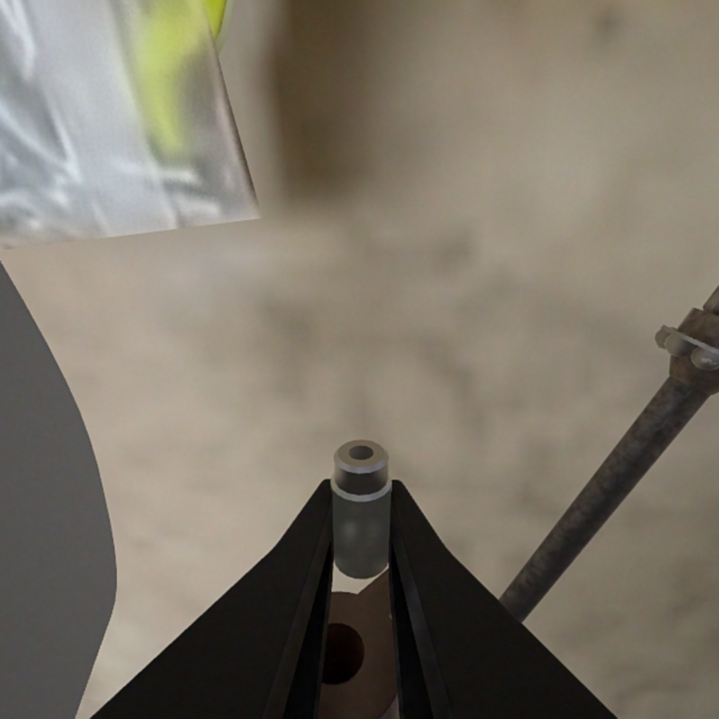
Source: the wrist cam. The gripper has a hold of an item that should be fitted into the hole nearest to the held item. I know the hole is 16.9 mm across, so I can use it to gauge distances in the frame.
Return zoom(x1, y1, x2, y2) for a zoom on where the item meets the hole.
zoom(200, 359, 560, 719)
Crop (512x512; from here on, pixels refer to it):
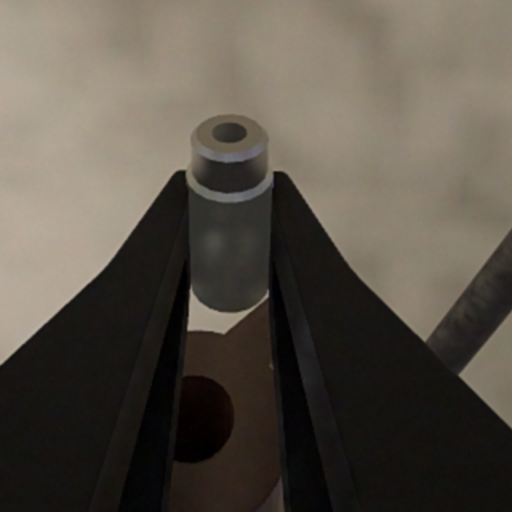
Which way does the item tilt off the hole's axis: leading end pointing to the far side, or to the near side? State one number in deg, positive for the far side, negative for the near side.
2
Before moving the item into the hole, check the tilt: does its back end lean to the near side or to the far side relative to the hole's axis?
near side
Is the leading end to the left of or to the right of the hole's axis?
right
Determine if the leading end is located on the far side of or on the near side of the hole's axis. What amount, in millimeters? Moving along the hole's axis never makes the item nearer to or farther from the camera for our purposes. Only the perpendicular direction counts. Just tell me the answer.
far side, 3.5 mm
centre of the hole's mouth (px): (191, 416)
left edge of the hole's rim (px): (148, 418)
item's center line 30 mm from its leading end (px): (229, 152)
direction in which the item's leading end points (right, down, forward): [0.00, 0.93, 0.36]
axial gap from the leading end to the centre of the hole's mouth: 28.8 mm
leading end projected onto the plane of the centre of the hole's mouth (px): (231, 396)
